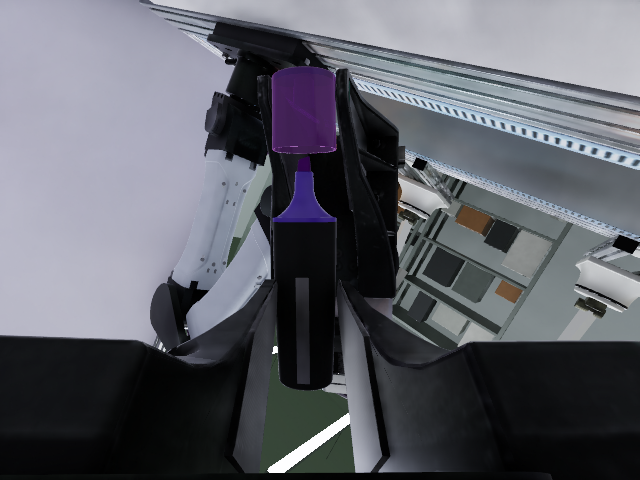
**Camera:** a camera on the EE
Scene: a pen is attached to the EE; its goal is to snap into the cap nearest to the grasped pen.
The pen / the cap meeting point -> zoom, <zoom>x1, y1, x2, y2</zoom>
<zoom>230, 110, 350, 230</zoom>
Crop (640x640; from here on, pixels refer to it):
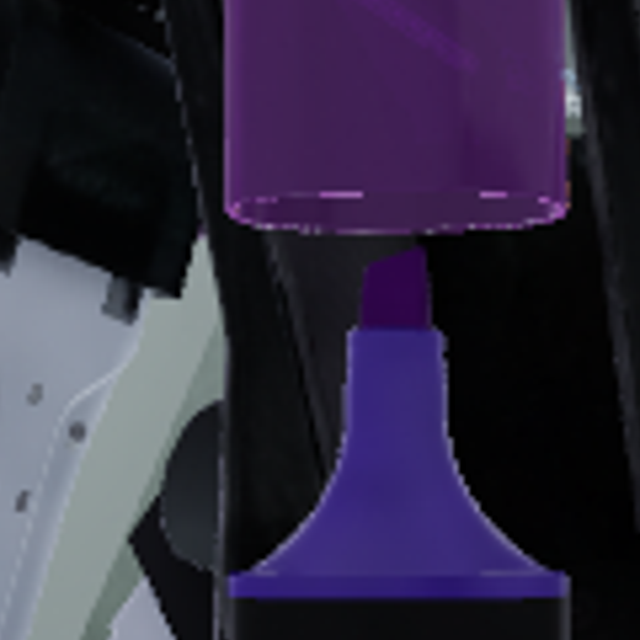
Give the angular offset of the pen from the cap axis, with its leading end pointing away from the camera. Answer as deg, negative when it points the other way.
-1
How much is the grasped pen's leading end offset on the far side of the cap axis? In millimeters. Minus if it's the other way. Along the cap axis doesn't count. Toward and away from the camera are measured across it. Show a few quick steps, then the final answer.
Leading end at (396, 247), cap at (396, 213)
Gap along the axis ≈ 2.4 mm
Pushed straight in, it lands at (396, 216)
Its miss has a component of 3.6 px away from the camera
Scale that way ≈ 2.37 px/mm
Offset = 3.6 / 2.37 = 1.5 mm
=> 1.5
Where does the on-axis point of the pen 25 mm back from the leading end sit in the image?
(398, 561)
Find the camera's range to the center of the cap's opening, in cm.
14.7 cm
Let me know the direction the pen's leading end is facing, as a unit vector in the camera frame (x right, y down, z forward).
[0.00, -1.00, -0.09]
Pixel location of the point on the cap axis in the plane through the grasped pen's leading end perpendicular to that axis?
(396, 244)
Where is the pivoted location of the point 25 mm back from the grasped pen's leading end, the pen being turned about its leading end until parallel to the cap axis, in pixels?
(399, 561)
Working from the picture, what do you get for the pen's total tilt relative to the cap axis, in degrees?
1°
